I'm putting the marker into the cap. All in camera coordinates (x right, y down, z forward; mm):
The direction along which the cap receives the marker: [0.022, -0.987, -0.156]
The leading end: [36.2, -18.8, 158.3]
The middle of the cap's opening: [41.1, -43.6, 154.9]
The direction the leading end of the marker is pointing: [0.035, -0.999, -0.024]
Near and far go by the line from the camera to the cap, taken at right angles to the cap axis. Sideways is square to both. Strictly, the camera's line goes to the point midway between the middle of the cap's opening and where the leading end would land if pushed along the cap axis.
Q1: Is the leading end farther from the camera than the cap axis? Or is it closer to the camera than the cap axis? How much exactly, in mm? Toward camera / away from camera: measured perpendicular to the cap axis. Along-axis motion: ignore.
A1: Closer, 1.6 mm
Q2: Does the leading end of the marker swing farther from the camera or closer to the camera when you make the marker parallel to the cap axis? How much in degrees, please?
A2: Closer, 8°
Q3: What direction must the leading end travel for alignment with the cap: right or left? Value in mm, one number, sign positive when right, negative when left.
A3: 4.1
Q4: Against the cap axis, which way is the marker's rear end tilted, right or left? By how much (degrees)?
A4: Right, 1°
